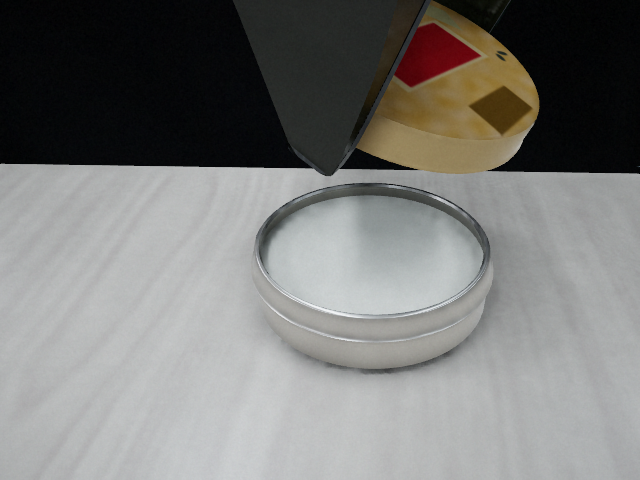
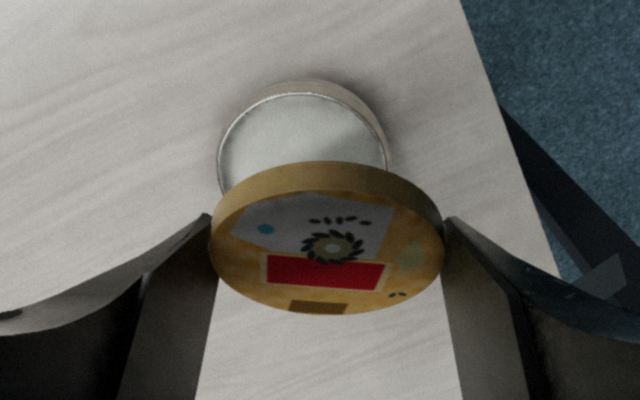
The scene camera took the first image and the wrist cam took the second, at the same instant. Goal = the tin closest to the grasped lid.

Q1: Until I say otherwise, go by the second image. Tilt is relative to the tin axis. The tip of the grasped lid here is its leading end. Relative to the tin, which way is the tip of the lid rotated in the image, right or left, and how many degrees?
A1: Left, 3 degrees

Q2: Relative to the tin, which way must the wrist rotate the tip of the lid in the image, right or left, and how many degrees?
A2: Right, 3 degrees

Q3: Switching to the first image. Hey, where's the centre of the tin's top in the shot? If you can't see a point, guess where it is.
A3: (370, 238)

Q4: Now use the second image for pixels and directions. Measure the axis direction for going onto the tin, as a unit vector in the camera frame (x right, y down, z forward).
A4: [0.04, -0.48, 0.88]

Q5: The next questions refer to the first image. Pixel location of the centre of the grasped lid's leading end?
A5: (395, 79)

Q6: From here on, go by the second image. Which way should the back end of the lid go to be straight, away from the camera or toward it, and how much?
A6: Toward the camera, 22 degrees.

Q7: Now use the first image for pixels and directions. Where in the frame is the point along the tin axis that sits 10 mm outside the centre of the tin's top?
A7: (370, 208)

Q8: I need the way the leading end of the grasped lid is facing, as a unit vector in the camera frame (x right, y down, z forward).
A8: [-0.29, 0.65, 0.70]

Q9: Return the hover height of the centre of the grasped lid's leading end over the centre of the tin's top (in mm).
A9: 42.9 mm

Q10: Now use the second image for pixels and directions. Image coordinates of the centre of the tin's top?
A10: (301, 175)

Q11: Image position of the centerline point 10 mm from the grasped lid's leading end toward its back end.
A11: (326, 267)

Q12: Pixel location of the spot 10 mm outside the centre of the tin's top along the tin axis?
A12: (300, 187)

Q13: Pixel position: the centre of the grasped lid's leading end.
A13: (326, 238)

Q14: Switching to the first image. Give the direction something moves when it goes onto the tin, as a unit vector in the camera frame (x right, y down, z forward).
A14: [0.03, 0.82, 0.57]

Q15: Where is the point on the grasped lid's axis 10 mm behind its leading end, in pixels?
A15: (411, 44)

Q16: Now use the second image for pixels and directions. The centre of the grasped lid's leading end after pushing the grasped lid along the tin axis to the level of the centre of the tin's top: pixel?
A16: (329, 177)

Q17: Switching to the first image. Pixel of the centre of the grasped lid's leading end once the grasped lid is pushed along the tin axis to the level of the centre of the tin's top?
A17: (389, 221)

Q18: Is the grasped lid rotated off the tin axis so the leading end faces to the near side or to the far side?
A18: far side

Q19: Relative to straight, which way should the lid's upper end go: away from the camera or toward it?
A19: Its upper end should go away from the camera.

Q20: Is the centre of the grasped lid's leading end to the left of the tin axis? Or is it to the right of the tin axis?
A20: right
